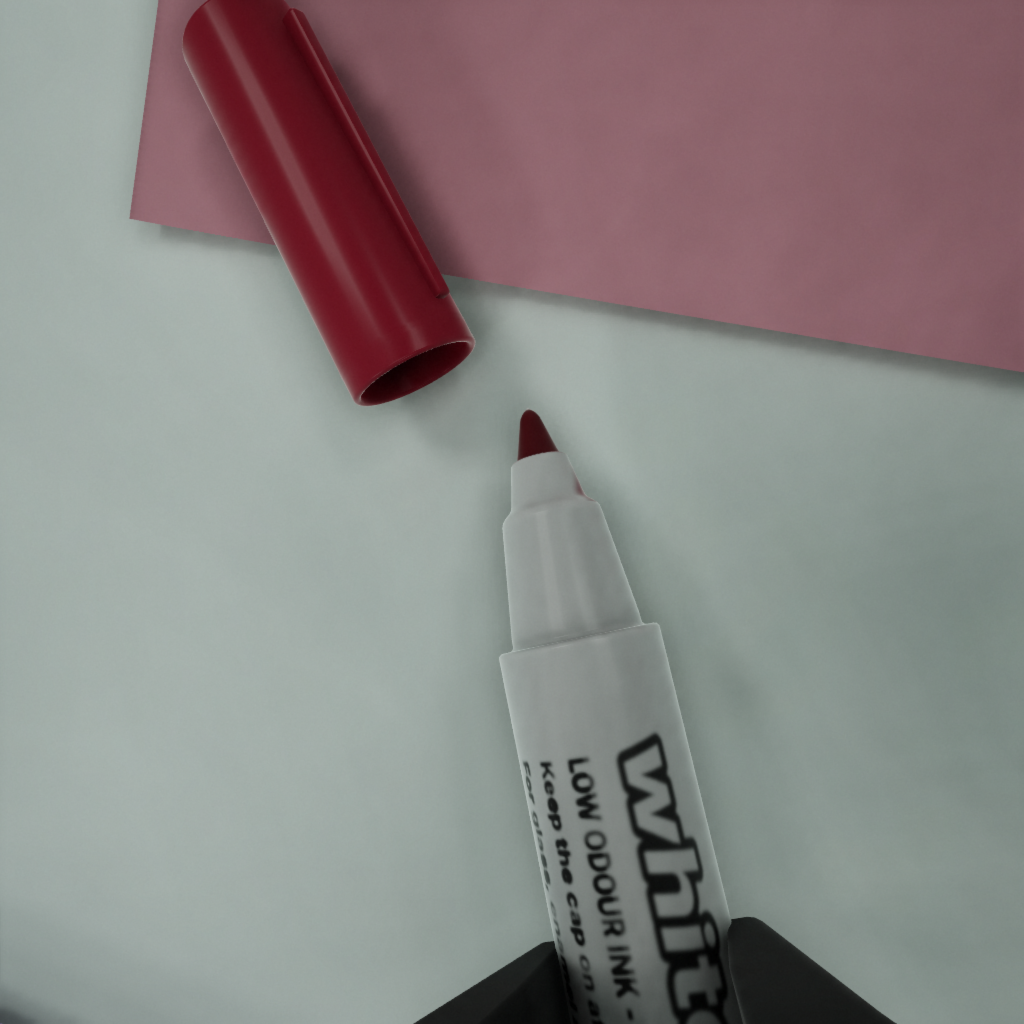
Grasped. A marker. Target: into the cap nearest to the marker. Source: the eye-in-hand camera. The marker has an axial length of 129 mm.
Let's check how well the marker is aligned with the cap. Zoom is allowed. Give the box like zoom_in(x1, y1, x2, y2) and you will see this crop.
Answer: zoom_in(170, 190, 730, 750)
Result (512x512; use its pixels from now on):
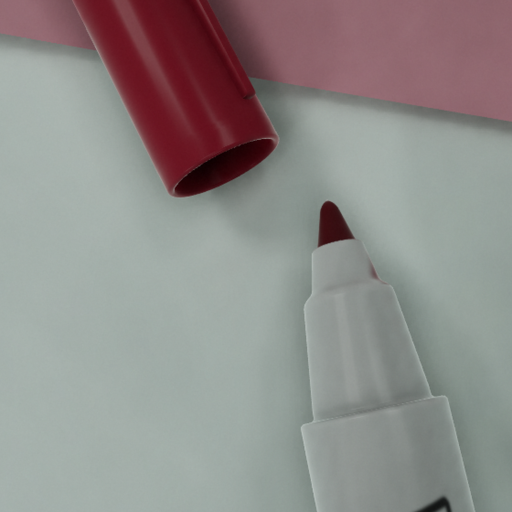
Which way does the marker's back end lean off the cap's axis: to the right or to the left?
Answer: left
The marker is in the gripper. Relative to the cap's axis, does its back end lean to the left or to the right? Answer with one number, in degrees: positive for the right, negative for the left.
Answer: -15.3
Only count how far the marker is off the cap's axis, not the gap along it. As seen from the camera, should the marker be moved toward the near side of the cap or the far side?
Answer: far
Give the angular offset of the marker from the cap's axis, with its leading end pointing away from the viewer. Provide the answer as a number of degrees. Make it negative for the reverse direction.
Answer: 11.8
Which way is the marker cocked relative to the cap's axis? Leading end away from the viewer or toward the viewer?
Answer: away
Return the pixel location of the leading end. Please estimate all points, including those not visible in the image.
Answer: (326, 198)
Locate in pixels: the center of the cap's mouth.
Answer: (225, 168)
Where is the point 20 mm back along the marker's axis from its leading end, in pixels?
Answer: (362, 365)
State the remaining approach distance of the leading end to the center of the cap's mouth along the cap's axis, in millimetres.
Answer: 9.9 mm
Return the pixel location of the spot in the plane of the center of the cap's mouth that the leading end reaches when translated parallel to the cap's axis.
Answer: (287, 124)
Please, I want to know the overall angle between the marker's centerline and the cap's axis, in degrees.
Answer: 19.3
